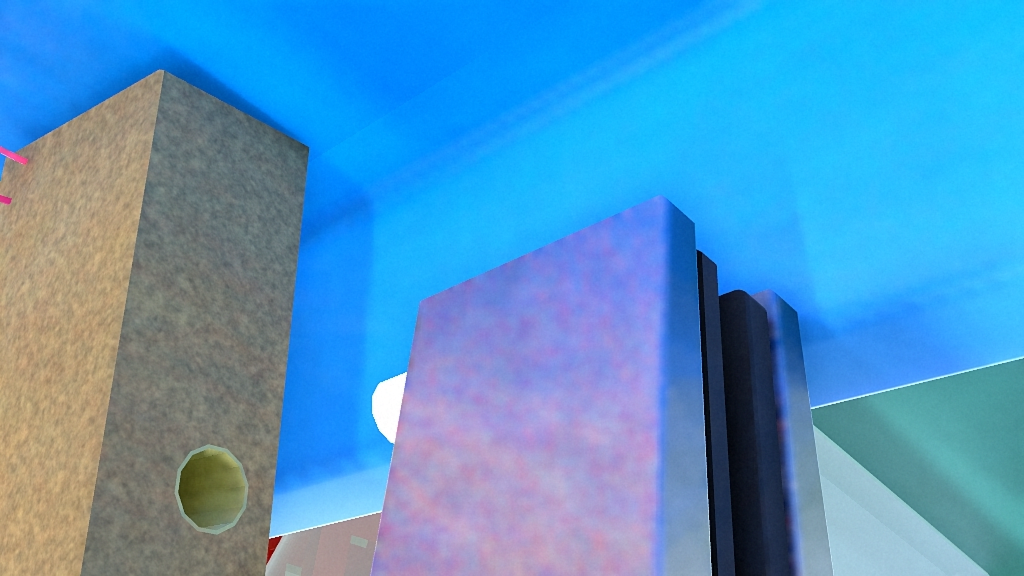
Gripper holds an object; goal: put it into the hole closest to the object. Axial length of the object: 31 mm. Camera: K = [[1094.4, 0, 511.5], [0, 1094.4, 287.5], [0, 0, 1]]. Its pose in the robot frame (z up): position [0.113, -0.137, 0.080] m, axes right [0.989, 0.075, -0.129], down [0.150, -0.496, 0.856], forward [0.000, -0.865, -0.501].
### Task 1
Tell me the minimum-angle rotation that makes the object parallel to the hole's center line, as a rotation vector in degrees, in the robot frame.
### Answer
[4, -4, -3]
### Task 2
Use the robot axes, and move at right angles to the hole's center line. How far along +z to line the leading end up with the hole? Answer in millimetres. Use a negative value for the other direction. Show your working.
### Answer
Move toward the bottom of the picture ≈ 3.7 mm, along [0.34, -0.37, 0.86]
Move to the far side ≈ -3.8 mm, along [0.58, -0.64, -0.51]
z: 3.7 × 0.86 + -3.8 × -0.51 = 5.1 mm
So: +5.1
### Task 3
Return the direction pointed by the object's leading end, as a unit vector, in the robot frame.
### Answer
[-0.70, -0.71, 0.09]
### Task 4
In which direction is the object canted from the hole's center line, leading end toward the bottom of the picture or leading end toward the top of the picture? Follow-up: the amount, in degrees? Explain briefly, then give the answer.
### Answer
Leading end at (397, 412)
10 mm back along its center line: (477, 382)
If it were straight, that would be at (480, 394)
The difference has a component of 12.1 px toward the top of the picture
At about 11.56 px/mm, that's 12.1 / 11.56 = 1.0 mm
Its rear end leans asin(1.0 / 10) = 6° that way, so its leading end points toward the bottom of the picture
So: 6° down
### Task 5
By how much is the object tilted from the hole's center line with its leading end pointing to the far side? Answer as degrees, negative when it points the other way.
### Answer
0
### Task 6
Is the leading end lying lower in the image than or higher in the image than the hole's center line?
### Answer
higher
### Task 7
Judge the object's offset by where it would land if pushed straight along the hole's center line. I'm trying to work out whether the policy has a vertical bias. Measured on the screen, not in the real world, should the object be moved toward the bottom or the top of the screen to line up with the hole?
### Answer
Bottom
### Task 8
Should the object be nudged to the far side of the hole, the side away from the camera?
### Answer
No
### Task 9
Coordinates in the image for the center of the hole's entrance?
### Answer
(212, 489)
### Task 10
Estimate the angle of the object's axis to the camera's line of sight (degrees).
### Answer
48
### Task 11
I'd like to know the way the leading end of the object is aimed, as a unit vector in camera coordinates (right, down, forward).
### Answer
[-0.76, 0.32, 0.56]
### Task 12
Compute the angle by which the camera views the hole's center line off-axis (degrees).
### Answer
37
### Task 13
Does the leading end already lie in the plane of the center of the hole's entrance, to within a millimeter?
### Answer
no
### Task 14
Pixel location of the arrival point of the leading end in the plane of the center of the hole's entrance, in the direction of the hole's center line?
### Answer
(236, 447)
